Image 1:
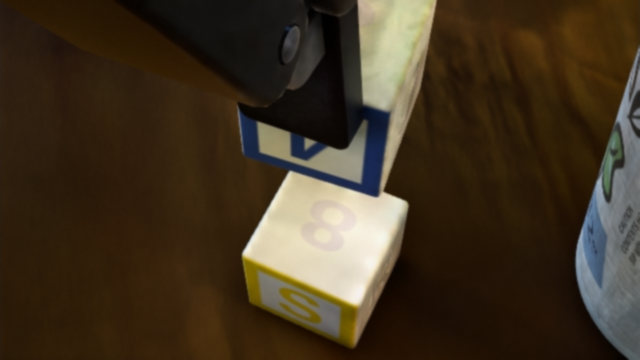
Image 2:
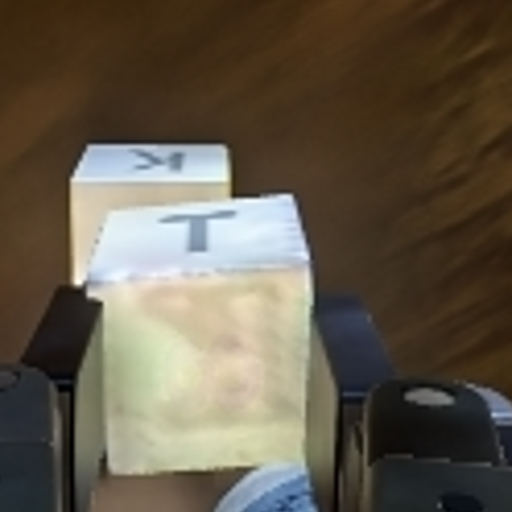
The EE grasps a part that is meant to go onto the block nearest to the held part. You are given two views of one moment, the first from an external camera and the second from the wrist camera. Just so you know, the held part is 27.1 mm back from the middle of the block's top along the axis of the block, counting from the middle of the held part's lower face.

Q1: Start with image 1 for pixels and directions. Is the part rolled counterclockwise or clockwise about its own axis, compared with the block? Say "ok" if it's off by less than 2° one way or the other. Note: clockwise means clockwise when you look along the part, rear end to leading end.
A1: counterclockwise
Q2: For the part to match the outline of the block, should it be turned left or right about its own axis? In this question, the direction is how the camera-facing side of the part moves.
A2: left
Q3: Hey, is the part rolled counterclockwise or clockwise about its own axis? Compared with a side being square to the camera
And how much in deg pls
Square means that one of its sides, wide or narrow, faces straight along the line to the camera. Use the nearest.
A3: clockwise, 17°
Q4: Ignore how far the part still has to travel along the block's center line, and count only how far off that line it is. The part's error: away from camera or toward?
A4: Away from the camera.
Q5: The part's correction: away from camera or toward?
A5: Toward the camera.
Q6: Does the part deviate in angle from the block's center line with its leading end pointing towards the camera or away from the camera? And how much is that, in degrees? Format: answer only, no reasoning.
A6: 0°
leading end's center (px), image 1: (333, 121)
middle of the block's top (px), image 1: (326, 227)
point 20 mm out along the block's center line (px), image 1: (327, 184)
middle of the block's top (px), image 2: (149, 255)
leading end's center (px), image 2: (206, 289)
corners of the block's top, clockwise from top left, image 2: (68, 177), (231, 180), (227, 331), (72, 327)
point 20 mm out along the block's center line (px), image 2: (142, 294)
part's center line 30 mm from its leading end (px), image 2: (206, 368)
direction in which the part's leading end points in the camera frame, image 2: [0.06, -0.34, 0.94]
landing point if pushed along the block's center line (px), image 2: (207, 237)
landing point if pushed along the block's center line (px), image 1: (331, 184)
